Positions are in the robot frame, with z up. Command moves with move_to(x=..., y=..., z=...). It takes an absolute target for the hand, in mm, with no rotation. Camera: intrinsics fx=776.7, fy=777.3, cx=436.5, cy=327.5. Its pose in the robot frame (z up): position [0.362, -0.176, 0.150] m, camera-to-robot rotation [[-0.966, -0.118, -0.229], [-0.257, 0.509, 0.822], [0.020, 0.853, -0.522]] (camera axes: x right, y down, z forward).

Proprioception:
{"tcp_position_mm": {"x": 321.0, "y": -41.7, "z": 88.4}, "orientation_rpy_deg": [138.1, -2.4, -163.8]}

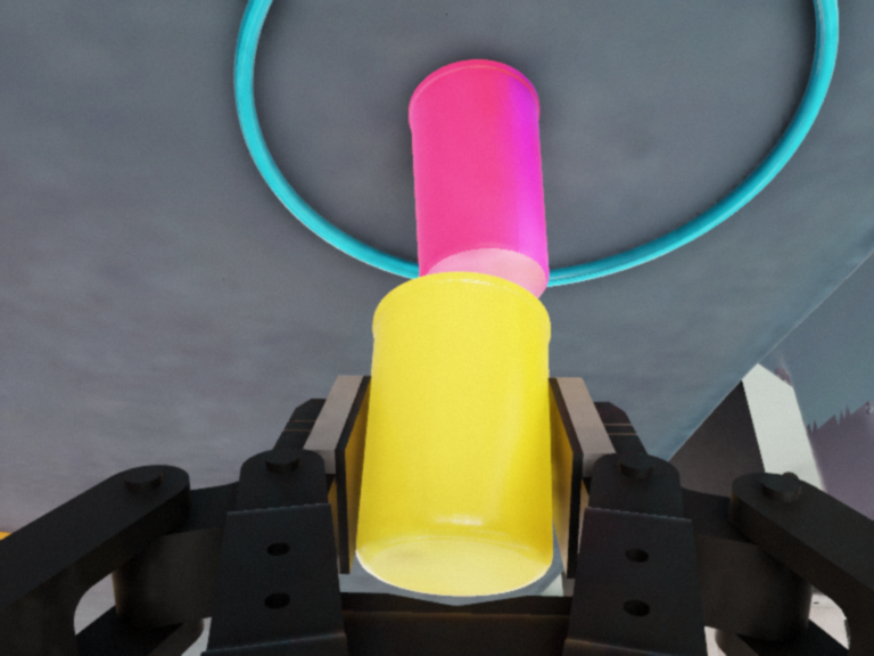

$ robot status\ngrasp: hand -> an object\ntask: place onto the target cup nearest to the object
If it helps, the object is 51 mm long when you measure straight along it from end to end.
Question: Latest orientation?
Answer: [138.1, -2.4, -163.8]
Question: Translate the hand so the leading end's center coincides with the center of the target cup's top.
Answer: move_to(x=315.7, y=-43.1, z=78.4)
